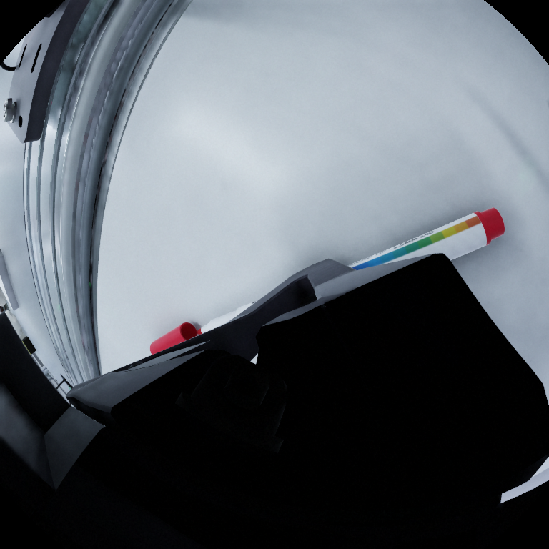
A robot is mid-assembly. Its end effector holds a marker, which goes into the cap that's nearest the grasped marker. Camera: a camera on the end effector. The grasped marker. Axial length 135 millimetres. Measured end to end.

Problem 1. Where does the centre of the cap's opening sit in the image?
[188, 331]
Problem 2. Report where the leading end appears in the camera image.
[197, 332]
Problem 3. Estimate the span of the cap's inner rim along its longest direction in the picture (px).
18
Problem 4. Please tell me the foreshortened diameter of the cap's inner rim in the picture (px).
14
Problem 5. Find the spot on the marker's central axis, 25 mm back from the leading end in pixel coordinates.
[227, 323]
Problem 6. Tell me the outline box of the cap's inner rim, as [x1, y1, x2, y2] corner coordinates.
[181, 323, 196, 340]
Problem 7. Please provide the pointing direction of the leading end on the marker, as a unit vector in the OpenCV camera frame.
[-0.78, 0.34, 0.53]
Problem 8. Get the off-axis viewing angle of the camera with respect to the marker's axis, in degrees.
36
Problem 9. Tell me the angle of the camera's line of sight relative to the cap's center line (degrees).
37
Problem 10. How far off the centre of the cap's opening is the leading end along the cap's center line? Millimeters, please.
0.9 mm
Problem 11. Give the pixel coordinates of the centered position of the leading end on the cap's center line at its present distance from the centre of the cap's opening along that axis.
[189, 331]
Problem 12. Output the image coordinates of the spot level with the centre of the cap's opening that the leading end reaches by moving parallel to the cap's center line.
[196, 333]
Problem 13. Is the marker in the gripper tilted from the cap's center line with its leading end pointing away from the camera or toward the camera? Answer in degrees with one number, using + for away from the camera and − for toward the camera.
3
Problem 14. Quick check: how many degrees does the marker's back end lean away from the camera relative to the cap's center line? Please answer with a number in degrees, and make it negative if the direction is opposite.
-3
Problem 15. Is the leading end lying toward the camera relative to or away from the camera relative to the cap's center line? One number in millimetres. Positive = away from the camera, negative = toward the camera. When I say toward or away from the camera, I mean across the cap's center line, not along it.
4.0
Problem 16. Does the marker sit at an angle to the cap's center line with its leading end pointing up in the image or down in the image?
Up
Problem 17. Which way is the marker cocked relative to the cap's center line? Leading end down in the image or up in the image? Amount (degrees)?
7 degrees up
